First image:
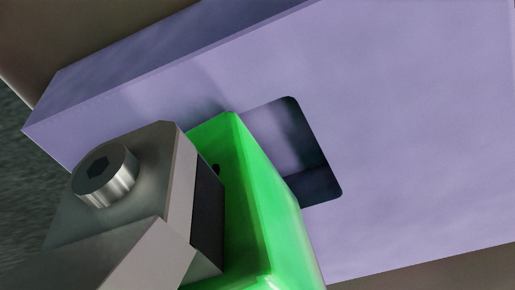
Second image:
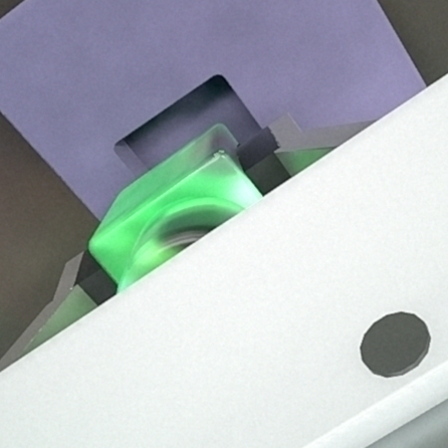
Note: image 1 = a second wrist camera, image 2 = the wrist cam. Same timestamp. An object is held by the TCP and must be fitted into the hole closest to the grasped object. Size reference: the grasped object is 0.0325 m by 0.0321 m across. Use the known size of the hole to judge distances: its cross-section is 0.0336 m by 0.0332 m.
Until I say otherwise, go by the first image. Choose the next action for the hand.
Tilt the object's back end 9.9 degrees left and 2.8 degrees away from the camera, pivoting on its leading end. Move the object 10 mm right. Then push it straight in.
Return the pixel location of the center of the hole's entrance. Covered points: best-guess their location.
(251, 174)
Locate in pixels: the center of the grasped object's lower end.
(202, 191)
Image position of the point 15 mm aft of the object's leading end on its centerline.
(209, 250)
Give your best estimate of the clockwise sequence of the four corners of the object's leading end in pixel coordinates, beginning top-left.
(87, 182), (231, 104), (300, 198), (181, 255)
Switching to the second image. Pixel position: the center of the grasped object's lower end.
(207, 207)
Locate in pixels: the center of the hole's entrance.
(203, 160)
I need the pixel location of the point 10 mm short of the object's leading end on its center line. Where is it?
(206, 220)
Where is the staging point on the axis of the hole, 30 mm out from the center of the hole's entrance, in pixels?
(209, 216)
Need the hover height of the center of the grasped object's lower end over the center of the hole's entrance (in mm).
6
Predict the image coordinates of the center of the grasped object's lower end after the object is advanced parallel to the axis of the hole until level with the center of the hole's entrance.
(206, 197)
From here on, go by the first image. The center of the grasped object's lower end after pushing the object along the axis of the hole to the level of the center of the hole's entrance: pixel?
(205, 170)
